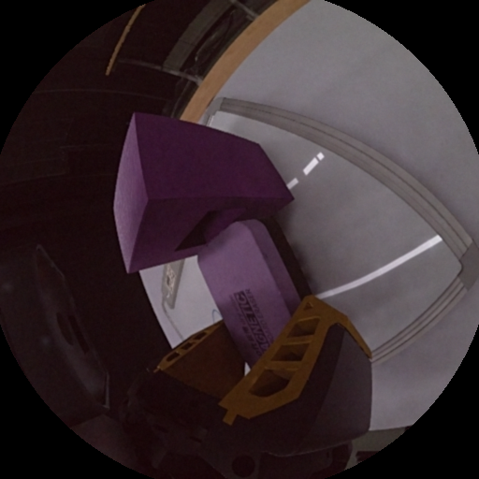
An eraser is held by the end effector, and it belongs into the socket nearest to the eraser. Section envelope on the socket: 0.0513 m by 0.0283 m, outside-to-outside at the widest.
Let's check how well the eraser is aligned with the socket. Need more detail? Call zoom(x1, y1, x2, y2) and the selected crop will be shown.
zoom(90, 140, 310, 360)
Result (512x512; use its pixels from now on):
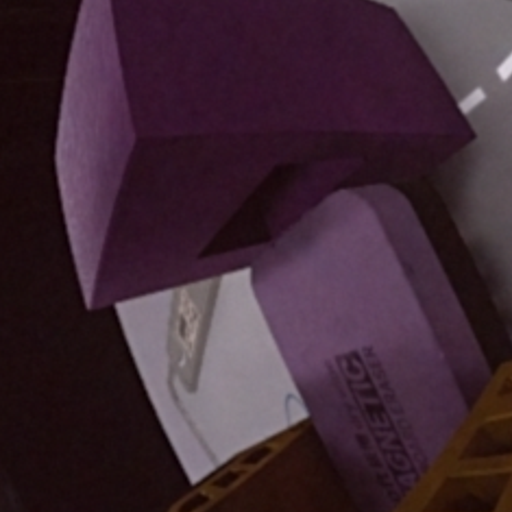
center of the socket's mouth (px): [273, 212]
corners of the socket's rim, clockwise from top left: [277, 163], [369, 157], [271, 241], [195, 259]
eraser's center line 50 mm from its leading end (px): [411, 395]
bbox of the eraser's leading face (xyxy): [254, 173, 406, 252]
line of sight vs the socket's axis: 73 degrees
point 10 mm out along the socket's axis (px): [287, 247]
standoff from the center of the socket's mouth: 7.4 mm
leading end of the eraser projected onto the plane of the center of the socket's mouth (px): [314, 191]
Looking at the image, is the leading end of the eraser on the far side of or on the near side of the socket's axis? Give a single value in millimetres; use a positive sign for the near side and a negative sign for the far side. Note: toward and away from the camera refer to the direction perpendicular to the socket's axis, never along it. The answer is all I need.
2.4
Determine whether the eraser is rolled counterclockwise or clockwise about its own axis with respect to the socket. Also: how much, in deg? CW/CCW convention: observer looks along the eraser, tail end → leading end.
clockwise, 2 degrees
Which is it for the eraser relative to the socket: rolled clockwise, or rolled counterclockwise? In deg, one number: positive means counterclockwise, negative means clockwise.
-2
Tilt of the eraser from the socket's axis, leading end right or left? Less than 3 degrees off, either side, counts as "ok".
ok
